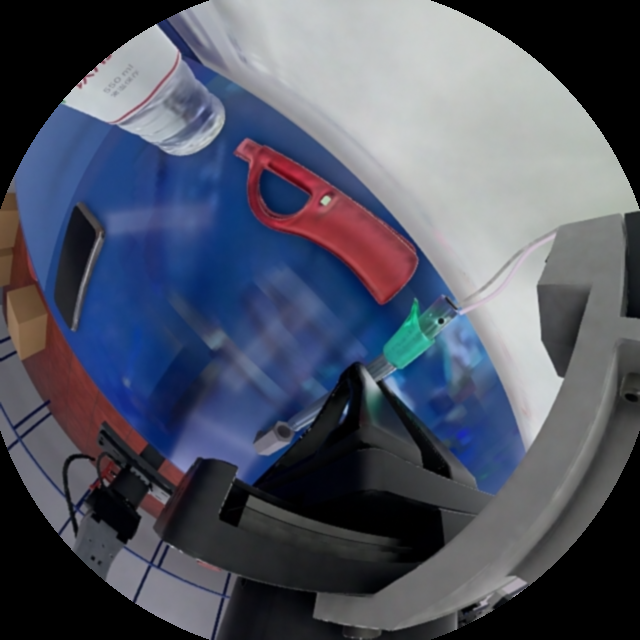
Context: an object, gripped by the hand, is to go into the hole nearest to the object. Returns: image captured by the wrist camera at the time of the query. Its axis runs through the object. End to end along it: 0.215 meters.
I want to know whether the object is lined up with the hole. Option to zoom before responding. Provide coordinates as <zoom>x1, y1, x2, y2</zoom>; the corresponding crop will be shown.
<zoom>240, 370, 340, 470</zoom>
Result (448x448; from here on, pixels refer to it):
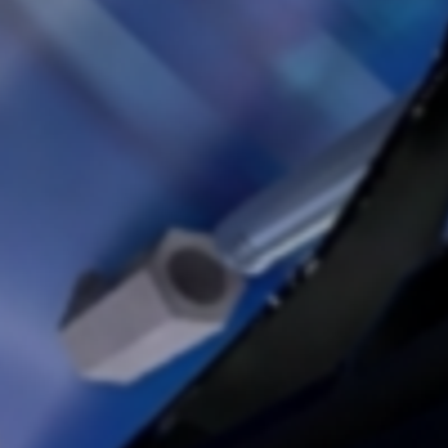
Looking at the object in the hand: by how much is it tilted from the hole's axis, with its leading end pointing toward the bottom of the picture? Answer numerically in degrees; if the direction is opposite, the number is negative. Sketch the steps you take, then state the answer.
Leading end at (237, 249)
30 mm back along its center line: (337, 183)
If it were straight, that would be at (338, 175)
The difference has a component of 6.0 px toward the bottom of the picture
At about 6.97 px/mm, that's 6.0 / 6.97 = 0.9 mm
Its tail end leans asin(0.9 / 30) = 2° that way, so its leading end points toward the top of the picture
Answer: -2
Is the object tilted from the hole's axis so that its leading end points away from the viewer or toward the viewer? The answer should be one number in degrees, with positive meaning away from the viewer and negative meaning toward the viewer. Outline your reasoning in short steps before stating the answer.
If it were straight, the object would be seen about 36° from end-on
It's seen about 34° from end-on
Its tail end leans 36 - 34 = 2° toward the viewer, so its leading end points away from the viewer
Answer: 2
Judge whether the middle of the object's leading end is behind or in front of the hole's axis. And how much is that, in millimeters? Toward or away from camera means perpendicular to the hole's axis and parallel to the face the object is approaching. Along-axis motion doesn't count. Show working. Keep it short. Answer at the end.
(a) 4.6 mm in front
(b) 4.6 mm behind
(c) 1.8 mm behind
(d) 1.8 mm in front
Leading end at (237, 249), hole at (197, 276)
Gap along the axis ≈ 21.3 mm
Pushed straight in, it lands at (180, 289)
Its miss has a component of 21.0 px toward the viewer
Scale that way ≈ 4.58 px/mm
Offset = 21.0 / 4.58 = 4.6 mm
Answer: a
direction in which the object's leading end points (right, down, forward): [-0.55, 0.63, 0.55]
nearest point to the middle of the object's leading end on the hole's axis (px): (254, 235)
